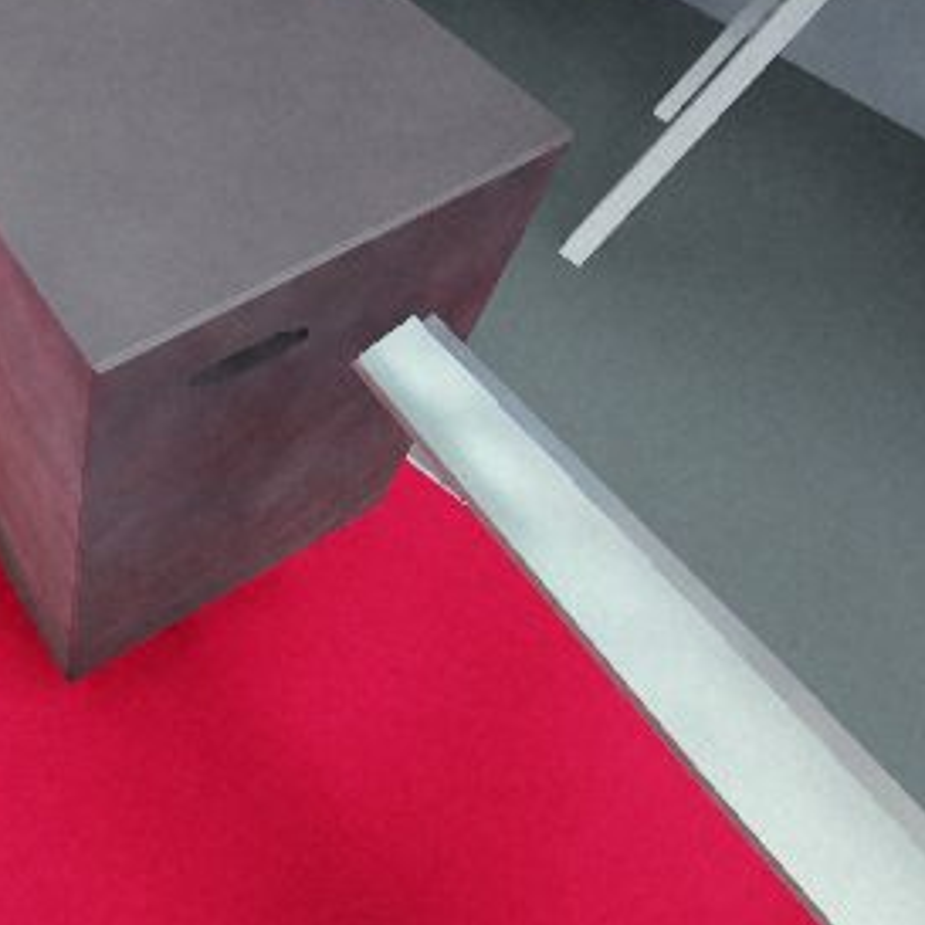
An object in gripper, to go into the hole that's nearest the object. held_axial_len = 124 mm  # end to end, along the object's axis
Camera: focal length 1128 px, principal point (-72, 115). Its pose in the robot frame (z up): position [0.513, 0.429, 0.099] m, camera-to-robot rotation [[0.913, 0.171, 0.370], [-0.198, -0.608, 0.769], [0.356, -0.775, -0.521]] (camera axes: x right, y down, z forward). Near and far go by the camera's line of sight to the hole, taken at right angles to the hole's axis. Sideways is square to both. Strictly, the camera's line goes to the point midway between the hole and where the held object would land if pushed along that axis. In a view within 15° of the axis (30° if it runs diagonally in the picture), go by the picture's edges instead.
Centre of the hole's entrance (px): (250, 357)
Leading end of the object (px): (388, 334)
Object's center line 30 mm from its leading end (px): (825, 815)
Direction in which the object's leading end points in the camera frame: [-0.56, -0.72, 0.41]
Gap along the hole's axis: 6 mm
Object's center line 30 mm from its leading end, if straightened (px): (870, 851)
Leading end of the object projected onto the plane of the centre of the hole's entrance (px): (322, 263)
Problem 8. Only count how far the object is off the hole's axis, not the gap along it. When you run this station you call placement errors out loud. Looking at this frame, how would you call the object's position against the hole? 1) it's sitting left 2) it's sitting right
2
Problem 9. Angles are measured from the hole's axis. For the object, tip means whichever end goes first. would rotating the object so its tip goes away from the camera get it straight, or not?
yes
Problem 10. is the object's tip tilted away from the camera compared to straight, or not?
no
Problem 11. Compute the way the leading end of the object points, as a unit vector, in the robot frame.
[-0.49, 0.86, 0.15]
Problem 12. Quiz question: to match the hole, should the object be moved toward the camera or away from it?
Away from it
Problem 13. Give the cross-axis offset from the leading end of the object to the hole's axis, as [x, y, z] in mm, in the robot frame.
[-0.1, 0.0, -9.0]
